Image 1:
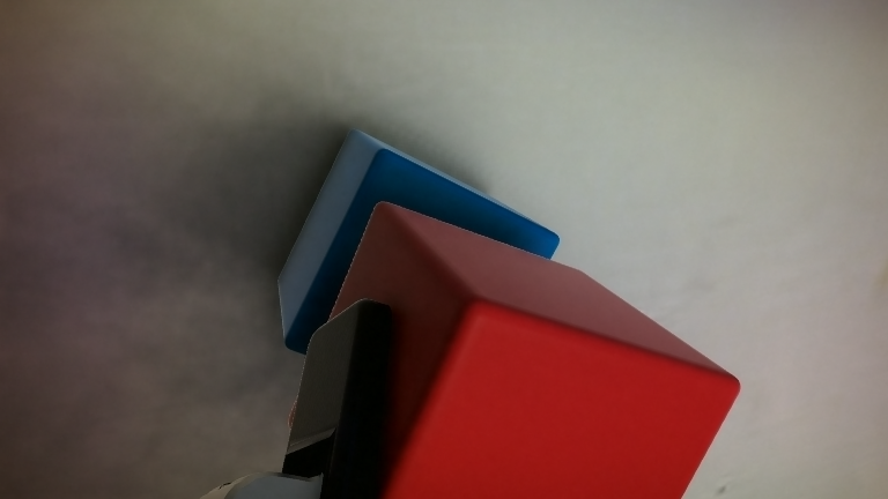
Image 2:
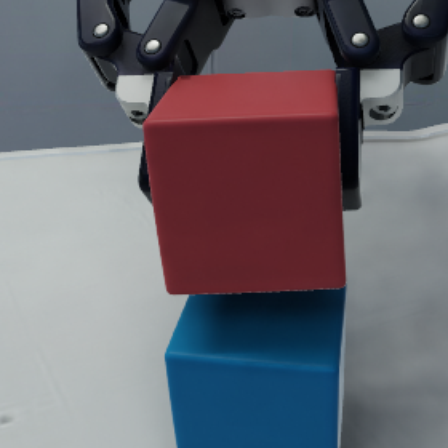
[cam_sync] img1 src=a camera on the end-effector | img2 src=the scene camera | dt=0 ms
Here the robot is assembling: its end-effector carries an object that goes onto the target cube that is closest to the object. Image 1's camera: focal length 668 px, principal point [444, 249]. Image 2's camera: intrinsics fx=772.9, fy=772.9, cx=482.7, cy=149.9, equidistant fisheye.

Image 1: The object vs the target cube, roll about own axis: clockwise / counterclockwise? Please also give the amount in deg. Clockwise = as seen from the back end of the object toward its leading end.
counterclockwise, 5°

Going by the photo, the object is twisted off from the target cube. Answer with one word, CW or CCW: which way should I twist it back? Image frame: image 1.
CW

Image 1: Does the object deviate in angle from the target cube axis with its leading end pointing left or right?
left

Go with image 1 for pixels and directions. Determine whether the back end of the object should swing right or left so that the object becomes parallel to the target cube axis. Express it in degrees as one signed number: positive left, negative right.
4

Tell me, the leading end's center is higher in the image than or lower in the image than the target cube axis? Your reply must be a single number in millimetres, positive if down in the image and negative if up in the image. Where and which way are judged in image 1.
5.1

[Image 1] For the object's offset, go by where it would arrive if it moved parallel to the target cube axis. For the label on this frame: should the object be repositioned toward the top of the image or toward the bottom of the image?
Top

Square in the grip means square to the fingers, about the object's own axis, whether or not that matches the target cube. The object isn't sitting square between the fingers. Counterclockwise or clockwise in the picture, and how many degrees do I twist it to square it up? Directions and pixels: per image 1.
Clockwise, 5°

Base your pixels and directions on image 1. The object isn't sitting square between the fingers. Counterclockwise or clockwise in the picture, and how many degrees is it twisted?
Counterclockwise, 5°

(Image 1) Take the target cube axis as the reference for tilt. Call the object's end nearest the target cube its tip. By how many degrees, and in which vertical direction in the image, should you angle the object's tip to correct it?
4° down

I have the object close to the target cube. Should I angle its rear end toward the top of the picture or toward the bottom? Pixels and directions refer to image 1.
Top

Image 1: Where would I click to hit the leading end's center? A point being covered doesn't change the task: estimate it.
[440, 342]

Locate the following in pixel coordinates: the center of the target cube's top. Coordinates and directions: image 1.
[428, 292]

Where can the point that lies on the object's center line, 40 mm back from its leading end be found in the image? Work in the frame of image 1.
[522, 457]

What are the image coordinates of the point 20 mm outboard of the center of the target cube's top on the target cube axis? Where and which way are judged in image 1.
[452, 323]

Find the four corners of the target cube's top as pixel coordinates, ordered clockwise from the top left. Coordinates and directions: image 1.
[382, 146], [565, 239], [468, 417], [281, 349]

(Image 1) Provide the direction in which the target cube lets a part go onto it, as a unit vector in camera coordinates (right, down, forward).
[-0.26, -0.26, 0.93]

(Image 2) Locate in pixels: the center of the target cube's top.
[261, 312]

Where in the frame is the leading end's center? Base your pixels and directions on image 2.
[261, 254]

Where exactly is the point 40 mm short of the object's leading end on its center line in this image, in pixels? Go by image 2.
[249, 125]

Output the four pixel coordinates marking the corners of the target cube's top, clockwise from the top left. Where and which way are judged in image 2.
[200, 265], [347, 277], [338, 368], [162, 353]

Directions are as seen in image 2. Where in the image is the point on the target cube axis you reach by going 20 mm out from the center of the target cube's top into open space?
[260, 255]

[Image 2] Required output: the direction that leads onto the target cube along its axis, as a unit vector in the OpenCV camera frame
[-0.12, 0.93, 0.34]

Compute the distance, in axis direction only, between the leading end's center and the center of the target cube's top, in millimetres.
17.3 mm

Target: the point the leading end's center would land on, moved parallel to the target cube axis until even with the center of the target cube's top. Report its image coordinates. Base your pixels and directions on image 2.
[262, 303]

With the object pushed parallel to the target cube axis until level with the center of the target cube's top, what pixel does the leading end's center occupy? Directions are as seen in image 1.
[420, 313]
